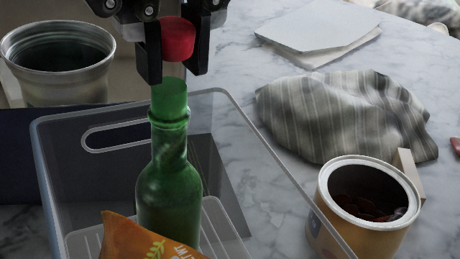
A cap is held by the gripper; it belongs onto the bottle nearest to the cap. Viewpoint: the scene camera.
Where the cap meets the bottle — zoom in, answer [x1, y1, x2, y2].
[120, 0, 250, 130]
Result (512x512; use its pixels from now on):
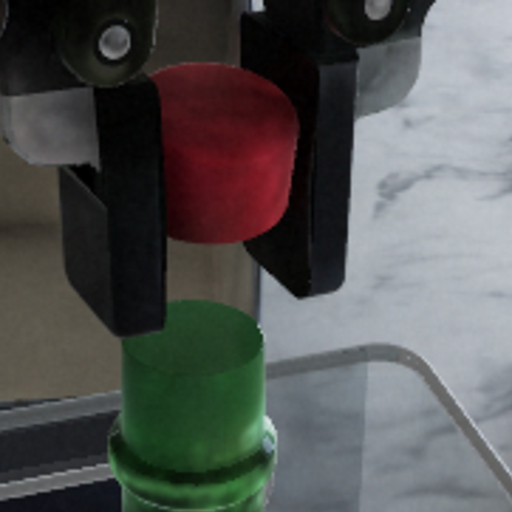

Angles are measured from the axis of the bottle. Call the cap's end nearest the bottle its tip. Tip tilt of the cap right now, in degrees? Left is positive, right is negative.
+4°

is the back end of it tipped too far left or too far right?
right

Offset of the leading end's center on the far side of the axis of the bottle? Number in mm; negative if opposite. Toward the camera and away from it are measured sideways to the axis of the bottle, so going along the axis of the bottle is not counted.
3

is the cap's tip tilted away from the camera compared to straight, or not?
yes

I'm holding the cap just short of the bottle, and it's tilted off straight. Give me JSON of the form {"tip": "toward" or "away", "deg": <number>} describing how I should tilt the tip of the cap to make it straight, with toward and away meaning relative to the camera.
{"tip": "toward", "deg": 9}
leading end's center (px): (204, 191)
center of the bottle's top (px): (192, 336)
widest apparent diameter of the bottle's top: 143 px
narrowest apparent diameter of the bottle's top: 77 px
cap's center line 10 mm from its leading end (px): (208, 133)
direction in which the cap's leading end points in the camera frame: [-0.16, 0.67, 0.72]
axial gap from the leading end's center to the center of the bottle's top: 22 mm
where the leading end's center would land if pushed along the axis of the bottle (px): (203, 324)
